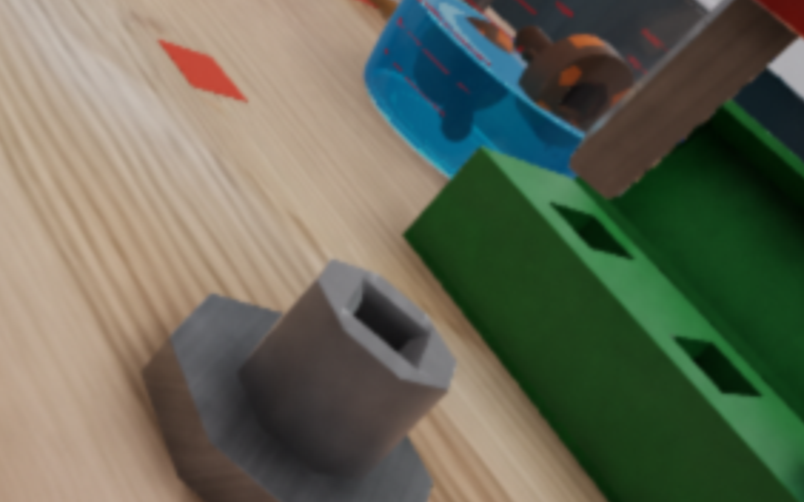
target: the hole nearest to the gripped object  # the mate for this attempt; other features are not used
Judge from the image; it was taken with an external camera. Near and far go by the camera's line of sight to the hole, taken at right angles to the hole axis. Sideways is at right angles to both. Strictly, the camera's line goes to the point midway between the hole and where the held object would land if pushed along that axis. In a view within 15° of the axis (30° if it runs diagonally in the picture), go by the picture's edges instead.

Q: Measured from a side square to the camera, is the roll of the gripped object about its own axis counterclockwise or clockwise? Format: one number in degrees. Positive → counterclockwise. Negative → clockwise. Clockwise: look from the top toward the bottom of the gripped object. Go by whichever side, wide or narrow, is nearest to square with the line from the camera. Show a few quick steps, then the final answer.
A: Across its bottom, its midline runs from [571, 154] to [615, 190]
Square to the camera, that would run from [572, 152] to [613, 192]
So it's rolled about 9° counterclockwise
=> 9
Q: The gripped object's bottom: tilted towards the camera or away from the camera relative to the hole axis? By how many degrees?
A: away, 23°
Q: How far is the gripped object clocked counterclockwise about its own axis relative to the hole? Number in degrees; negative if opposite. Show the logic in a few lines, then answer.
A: Across its bottom, its midline runs from [571, 154] to [615, 190]
Matched to the hole, that would run from [570, 154] to [615, 190]
So it's rolled about 2° clockwise
=> -2
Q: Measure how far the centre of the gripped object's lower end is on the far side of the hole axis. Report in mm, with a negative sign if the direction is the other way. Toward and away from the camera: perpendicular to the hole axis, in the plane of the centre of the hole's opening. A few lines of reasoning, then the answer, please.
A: Bottom at [592, 172], hole at [389, 321]
Gap along the axis ≈ 36.5 mm
Pushed straight in, it lands at [413, 363]
Its miss has a component of 13.7 px towards the camera
Scale that way ≈ 2.79 px/mm
Offset = 13.7 / 2.79 = 4.9 mm
=> -4.9
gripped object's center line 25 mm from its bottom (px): [732, 43]
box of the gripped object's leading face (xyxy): [561, 141, 623, 205]
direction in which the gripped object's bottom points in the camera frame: [-0.40, 0.59, 0.70]
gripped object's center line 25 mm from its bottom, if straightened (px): [736, 19]
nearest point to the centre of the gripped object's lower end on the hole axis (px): [559, 134]
